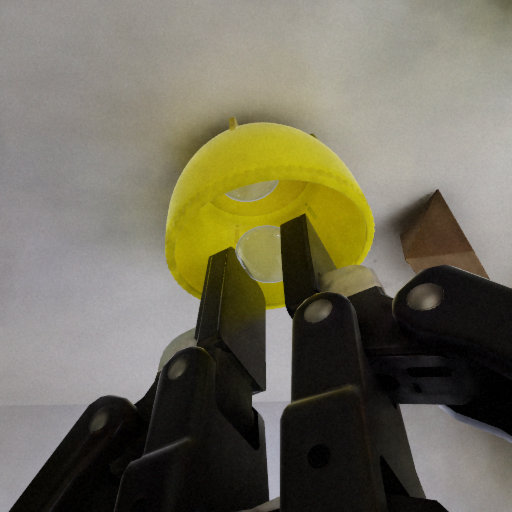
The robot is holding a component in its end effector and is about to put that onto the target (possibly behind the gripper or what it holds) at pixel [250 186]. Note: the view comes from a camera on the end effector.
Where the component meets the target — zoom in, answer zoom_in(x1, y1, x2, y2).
zoom_in(190, 130, 350, 290)
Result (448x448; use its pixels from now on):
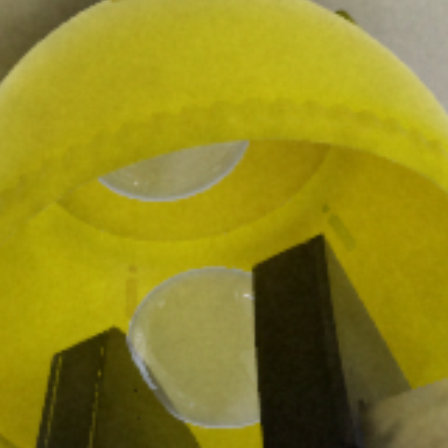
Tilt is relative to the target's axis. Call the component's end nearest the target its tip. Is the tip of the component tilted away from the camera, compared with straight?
Yes
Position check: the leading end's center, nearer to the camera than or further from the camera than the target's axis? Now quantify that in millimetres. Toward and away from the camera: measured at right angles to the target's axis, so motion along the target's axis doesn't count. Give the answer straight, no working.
8.4 mm further
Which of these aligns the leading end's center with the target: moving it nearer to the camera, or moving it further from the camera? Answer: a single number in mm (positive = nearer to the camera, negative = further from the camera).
8.4
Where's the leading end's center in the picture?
(217, 335)
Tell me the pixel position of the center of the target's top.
(169, 158)
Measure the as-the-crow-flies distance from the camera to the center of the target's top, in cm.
13.9 cm
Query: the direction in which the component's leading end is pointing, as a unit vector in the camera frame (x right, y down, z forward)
[-0.05, -0.63, 0.78]
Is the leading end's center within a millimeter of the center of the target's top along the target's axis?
No
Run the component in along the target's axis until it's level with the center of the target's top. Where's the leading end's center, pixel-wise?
(192, 209)
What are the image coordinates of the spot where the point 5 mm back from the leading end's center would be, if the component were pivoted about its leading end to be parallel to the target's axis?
(224, 371)
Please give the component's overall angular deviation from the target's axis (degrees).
13
